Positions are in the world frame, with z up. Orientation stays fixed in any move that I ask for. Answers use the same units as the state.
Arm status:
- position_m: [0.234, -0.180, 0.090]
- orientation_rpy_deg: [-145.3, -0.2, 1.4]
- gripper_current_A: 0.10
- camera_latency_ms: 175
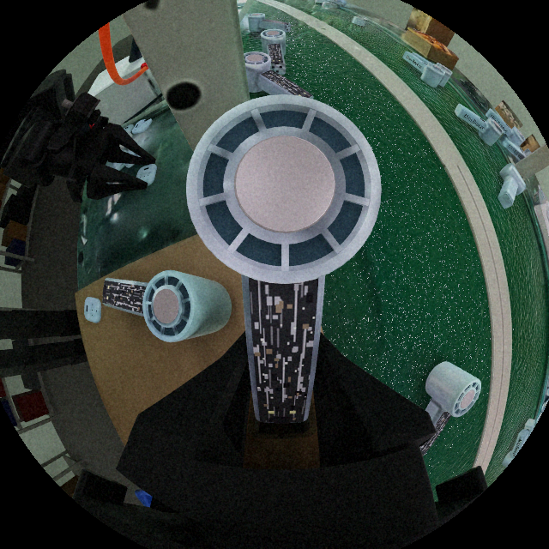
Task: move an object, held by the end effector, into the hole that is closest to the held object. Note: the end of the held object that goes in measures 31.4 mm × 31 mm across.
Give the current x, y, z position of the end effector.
[0.234, -0.180, 0.090]
